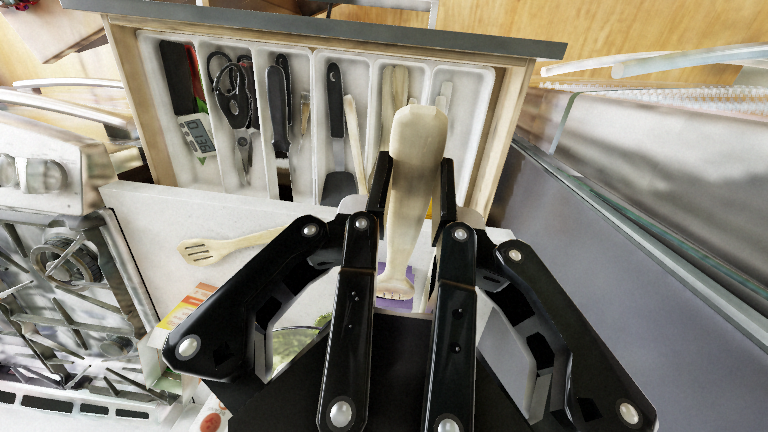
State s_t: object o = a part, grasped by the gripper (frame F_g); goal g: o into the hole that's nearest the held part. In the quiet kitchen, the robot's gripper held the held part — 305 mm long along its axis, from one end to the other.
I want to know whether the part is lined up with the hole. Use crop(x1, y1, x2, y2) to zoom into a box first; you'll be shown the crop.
crop(350, 230, 450, 330)
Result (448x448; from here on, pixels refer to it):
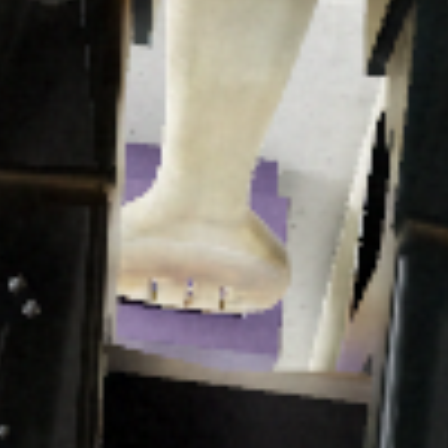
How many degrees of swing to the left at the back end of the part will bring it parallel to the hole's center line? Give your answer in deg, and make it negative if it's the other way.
-1
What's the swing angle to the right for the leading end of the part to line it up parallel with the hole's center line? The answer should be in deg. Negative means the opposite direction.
-1
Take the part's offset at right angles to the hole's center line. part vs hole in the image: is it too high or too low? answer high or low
low
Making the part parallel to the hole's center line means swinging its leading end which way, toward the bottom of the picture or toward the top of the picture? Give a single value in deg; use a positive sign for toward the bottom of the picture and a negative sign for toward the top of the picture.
1
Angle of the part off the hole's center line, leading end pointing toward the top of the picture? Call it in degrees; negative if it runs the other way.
1
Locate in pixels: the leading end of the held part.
(187, 303)
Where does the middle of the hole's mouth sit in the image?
(168, 297)
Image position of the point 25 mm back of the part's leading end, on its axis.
(191, 282)
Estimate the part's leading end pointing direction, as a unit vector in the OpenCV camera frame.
[-0.02, 0.49, 0.87]
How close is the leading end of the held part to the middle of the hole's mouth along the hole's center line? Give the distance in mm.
Hard to tell from nearly end-on: about 0 to 39 mm. A look from the side would help.
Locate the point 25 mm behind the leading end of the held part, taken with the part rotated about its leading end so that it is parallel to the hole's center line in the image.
(192, 281)
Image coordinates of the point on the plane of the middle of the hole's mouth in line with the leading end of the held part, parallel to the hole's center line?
(186, 309)
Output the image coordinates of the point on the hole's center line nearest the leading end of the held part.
(169, 290)
